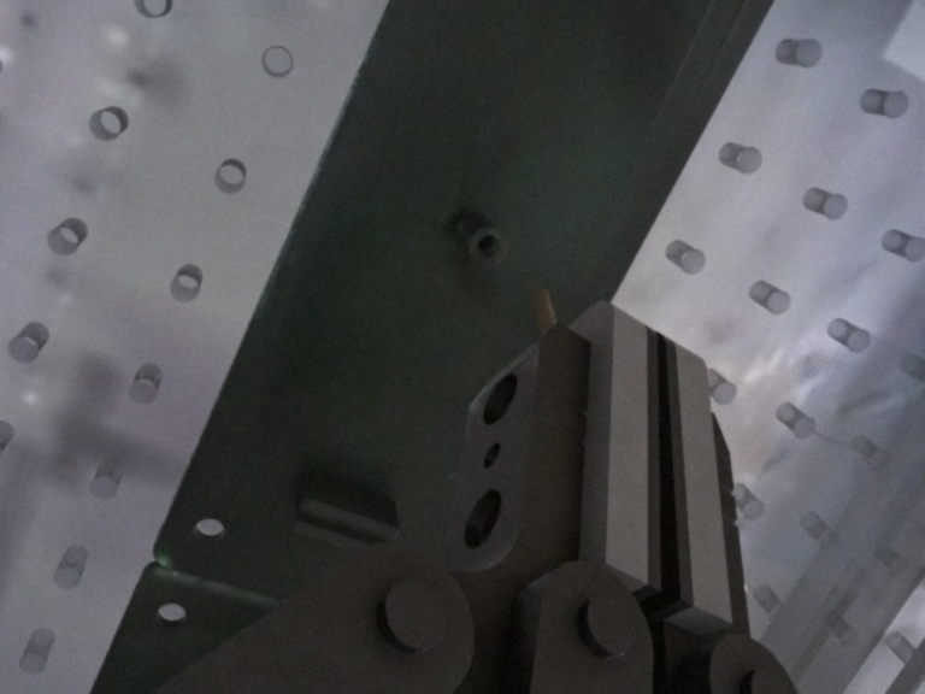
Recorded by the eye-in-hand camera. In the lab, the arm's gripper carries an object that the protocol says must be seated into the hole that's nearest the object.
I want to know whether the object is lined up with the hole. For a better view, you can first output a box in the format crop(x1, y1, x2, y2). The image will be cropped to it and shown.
crop(430, 200, 580, 350)
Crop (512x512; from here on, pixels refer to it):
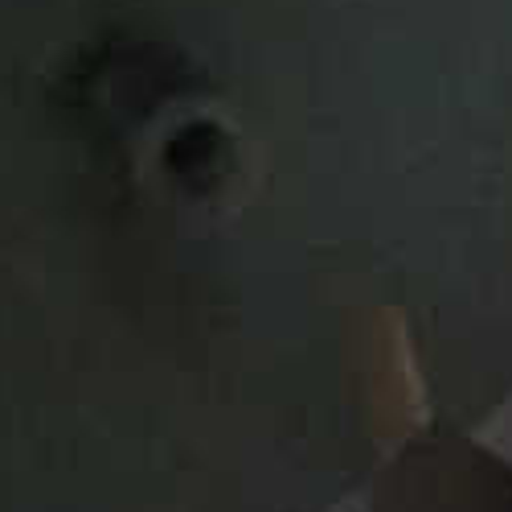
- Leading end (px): (375, 323)
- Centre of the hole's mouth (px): (201, 159)
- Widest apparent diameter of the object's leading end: 53 px
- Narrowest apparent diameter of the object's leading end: 46 px
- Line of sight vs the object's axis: 29 degrees
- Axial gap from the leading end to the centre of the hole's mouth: 34 mm
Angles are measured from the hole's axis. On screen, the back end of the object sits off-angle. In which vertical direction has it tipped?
Down
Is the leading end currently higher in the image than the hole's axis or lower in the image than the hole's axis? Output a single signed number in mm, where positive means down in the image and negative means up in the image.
-1
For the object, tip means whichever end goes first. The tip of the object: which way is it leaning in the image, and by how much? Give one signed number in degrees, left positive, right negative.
-6°
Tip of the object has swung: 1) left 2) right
2
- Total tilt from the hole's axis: 13 degrees
